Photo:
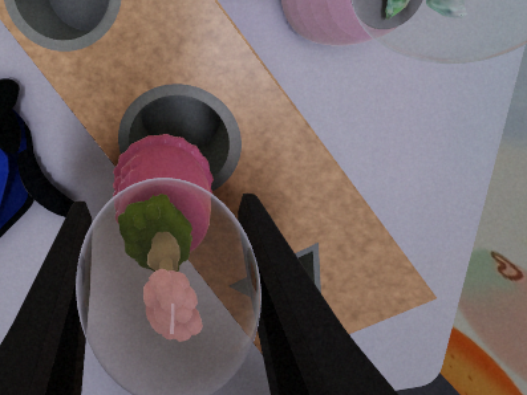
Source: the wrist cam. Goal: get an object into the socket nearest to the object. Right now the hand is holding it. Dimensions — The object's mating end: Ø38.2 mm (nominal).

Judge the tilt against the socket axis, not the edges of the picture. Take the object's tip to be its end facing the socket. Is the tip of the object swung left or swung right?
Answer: It's swung left.
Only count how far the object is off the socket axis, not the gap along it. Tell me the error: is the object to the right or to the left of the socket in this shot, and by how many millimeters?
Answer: To the left, 4.3 millimeters
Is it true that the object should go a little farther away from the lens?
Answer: No
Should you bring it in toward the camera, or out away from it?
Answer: In toward the camera
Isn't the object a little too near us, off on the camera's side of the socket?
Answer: No
